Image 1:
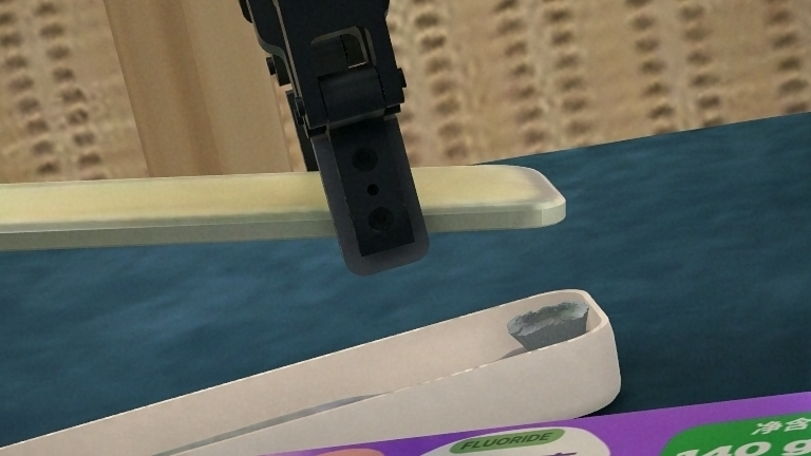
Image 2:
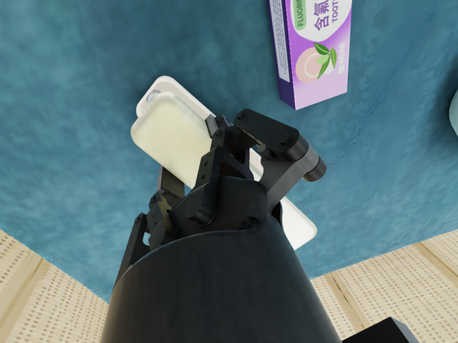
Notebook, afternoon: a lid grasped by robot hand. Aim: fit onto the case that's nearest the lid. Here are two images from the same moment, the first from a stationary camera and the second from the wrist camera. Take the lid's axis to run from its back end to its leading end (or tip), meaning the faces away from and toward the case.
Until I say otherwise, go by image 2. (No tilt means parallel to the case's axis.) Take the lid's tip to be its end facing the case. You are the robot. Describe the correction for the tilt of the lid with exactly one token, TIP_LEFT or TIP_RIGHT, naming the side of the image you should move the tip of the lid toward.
TIP_LEFT
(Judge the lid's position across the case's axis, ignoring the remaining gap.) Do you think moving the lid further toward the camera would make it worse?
No
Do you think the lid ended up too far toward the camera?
No
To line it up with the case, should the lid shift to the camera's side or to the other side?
the camera's side
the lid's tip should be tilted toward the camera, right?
yes
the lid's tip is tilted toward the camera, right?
no
